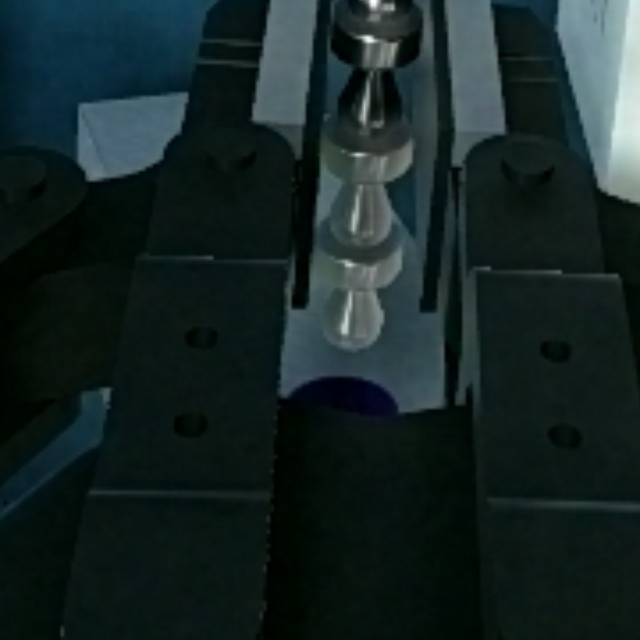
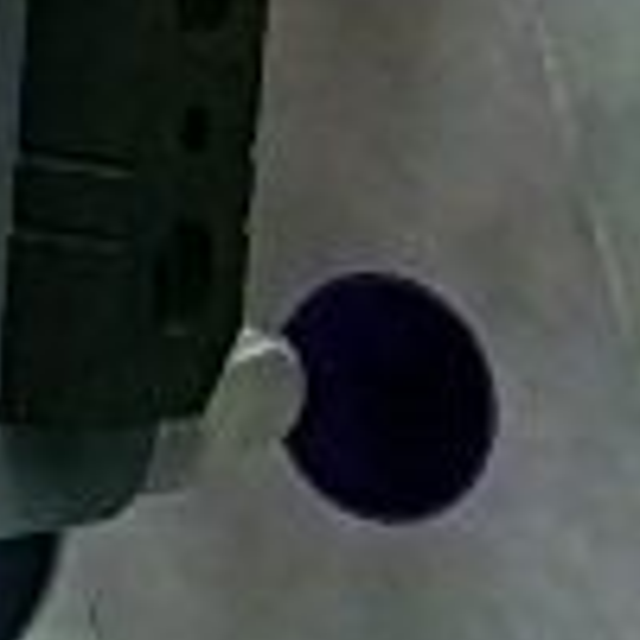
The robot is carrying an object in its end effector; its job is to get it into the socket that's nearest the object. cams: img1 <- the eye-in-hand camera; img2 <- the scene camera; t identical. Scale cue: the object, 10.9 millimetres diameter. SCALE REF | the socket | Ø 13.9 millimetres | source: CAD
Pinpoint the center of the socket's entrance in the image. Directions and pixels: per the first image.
(340, 410)
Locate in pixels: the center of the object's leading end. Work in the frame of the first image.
(350, 335)
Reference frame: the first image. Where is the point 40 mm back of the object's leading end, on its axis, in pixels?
(373, 65)
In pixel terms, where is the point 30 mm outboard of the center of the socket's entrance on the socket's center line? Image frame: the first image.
(353, 203)
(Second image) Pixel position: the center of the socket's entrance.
(383, 398)
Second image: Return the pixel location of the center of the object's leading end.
(260, 383)
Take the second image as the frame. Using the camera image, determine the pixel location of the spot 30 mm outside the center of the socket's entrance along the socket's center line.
(129, 506)
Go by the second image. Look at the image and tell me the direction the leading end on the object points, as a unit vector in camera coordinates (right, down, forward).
[0.51, -0.07, 0.86]
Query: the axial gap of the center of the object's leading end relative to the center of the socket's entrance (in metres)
0.0136 m
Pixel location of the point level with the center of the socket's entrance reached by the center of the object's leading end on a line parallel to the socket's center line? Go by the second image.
(374, 336)
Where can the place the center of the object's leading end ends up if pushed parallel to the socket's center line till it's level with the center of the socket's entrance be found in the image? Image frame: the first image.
(344, 428)
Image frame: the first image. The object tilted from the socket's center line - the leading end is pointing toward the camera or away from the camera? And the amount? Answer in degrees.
away, 8°
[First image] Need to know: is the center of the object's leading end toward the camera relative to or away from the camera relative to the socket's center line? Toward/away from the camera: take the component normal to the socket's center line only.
toward
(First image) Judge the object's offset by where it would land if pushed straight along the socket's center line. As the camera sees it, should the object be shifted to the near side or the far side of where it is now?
the far side
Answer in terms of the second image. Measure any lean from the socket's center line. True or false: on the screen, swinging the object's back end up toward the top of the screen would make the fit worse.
True
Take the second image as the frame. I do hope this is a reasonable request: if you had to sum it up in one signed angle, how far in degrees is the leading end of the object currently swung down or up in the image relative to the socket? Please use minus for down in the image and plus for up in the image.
-7°
